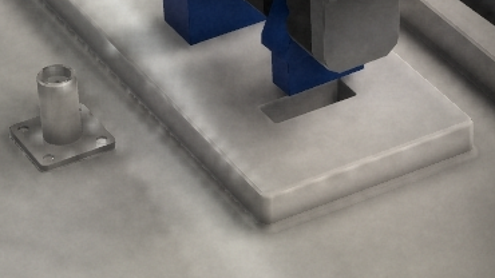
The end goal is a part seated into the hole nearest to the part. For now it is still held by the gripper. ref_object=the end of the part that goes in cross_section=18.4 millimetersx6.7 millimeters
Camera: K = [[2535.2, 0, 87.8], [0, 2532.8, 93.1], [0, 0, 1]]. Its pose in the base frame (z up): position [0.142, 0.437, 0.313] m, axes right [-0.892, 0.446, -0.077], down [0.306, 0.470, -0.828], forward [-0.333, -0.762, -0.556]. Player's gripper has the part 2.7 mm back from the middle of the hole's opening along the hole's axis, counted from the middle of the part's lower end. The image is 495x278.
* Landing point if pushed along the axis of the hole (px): [318, 85]
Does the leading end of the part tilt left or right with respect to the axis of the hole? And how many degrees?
0°
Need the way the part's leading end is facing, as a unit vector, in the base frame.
[0.01, 0.01, -1.00]
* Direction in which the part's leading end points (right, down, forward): [0.07, 0.83, 0.55]
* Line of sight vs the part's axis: 57°
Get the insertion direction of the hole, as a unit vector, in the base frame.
[0.00, 0.00, -1.00]
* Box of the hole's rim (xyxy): [257, 77, 357, 123]
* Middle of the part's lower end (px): [318, 75]
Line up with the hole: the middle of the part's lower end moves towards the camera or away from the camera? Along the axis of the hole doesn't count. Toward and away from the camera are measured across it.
Towards
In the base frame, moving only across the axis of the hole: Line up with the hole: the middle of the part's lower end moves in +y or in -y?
+y
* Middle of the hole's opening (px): [307, 100]
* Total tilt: 1°
